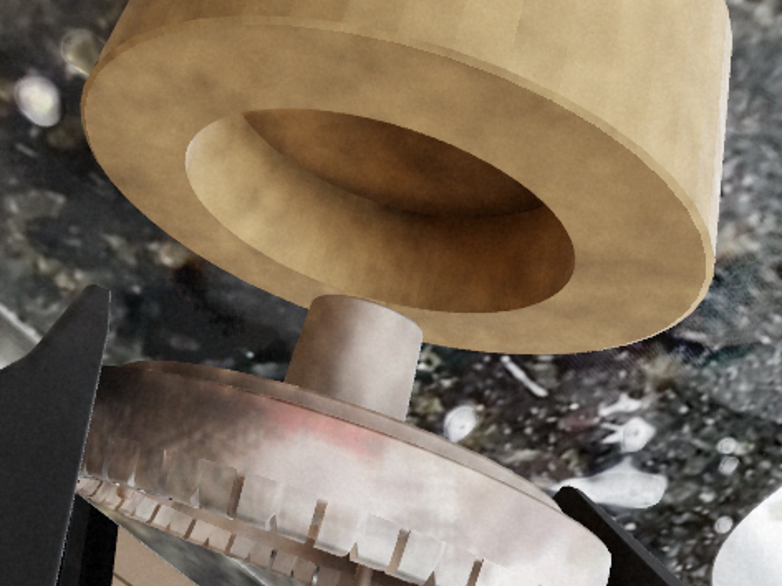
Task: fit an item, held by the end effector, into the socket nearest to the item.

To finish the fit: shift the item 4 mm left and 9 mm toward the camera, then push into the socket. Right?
Not yet. That move goes the wrong way. Shift the item 4 mm left and 9 mm away from the camera. Then push it straight in.

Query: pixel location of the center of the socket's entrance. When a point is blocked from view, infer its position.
(370, 224)

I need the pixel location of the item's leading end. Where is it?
(366, 318)

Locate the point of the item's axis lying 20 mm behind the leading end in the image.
(333, 439)

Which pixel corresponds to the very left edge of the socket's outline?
(185, 168)

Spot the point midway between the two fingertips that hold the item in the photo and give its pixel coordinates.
(330, 419)

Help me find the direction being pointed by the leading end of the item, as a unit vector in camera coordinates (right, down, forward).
[0.30, -0.82, 0.48]

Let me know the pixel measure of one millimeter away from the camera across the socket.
2.3

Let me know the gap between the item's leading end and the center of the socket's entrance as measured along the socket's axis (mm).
21

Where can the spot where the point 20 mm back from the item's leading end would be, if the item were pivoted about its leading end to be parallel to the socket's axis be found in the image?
(332, 438)

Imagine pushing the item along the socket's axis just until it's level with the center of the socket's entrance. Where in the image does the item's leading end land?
(397, 210)
